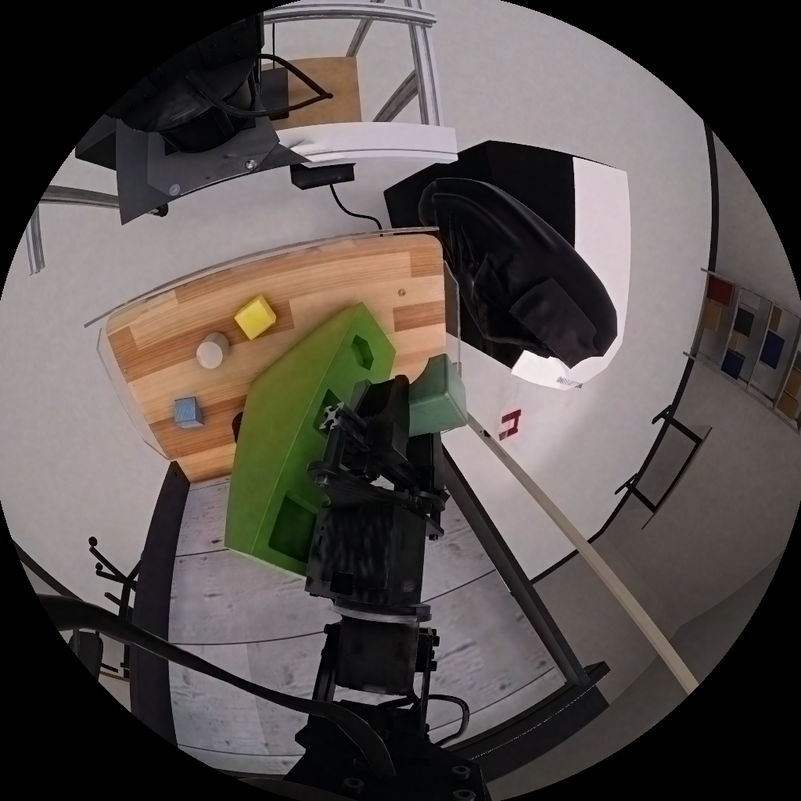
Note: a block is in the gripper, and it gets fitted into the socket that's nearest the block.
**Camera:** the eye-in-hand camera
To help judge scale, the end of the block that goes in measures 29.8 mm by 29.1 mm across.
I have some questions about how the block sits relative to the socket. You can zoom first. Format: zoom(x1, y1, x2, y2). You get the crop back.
zoom(210, 270, 480, 540)
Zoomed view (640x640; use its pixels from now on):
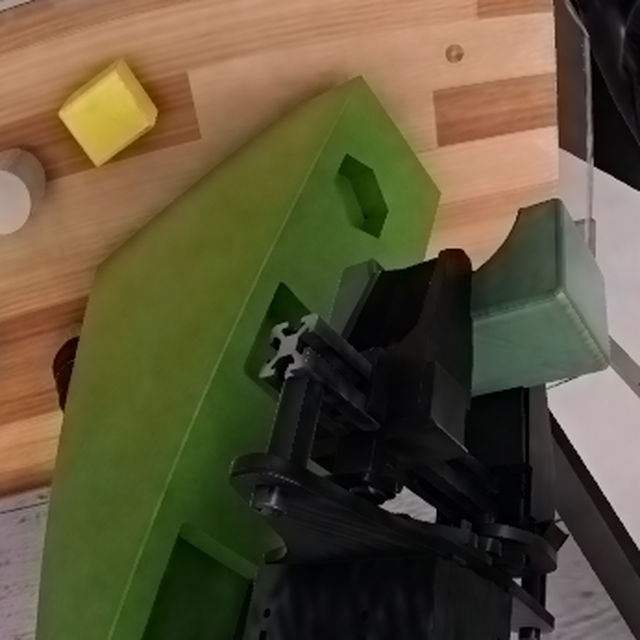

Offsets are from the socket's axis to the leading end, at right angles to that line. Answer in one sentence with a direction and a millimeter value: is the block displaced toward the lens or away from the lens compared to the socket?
It is displaced 4.9 mm toward the lens.

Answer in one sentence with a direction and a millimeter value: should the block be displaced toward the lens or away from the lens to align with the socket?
It should be displaced 4.9 mm away from the lens.

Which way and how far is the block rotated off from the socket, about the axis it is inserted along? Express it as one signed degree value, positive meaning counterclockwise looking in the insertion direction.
+5°

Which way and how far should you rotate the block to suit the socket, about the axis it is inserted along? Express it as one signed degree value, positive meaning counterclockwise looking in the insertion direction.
-5°

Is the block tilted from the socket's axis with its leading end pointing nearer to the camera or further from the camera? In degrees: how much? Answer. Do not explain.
1° nearer

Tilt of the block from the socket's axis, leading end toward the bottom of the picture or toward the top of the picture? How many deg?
0°
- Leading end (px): (362, 343)
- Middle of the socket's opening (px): (299, 360)
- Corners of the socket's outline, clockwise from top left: (280, 279), (347, 352), (320, 441), (241, 370)
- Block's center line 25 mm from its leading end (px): (445, 320)
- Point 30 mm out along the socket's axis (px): (384, 337)
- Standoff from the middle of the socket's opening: 2.62 cm
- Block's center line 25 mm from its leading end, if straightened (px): (444, 321)
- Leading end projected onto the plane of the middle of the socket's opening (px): (289, 363)
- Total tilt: 1°
